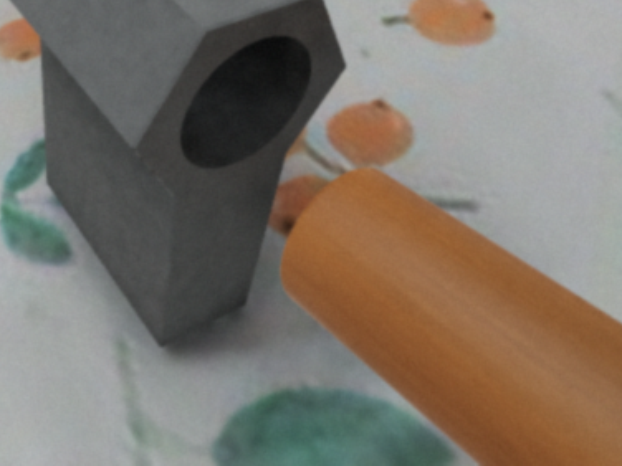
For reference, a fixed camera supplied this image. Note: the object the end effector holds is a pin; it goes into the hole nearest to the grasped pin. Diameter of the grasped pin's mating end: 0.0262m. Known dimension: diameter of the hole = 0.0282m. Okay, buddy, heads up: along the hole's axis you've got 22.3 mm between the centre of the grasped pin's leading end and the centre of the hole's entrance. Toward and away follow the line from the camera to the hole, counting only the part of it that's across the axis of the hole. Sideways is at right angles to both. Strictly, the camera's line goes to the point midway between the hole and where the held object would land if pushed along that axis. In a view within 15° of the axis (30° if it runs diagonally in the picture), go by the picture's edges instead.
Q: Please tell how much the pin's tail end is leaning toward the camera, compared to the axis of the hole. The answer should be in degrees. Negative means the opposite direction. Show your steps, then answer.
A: If it were straight, the pin would be seen about 67° from end-on
It's seen about 62° from end-on
Its tail end leans 67 - 62 = 5° toward the camera, so its leading end points away from the camera
Answer: 5

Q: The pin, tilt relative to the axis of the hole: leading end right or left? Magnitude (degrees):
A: Left, 8 degrees

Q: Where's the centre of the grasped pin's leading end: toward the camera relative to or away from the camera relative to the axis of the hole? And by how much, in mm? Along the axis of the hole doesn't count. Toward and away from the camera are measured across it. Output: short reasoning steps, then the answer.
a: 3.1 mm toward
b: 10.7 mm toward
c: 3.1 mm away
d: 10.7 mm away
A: Leading end at (333, 232), hole at (247, 105)
Gap along the axis ≈ 22.3 mm
Pushed straight in, it lands at (250, 147)
Its miss has a component of 32.2 px away from the camera
Scale that way ≈ 3.02 px/mm
Offset = 32.2 / 3.02 = 10.7 mm
Answer: d
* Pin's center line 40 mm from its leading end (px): (562, 406)
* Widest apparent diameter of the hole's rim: 163 px
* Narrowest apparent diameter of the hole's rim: 89 px
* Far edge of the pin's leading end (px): (360, 257)
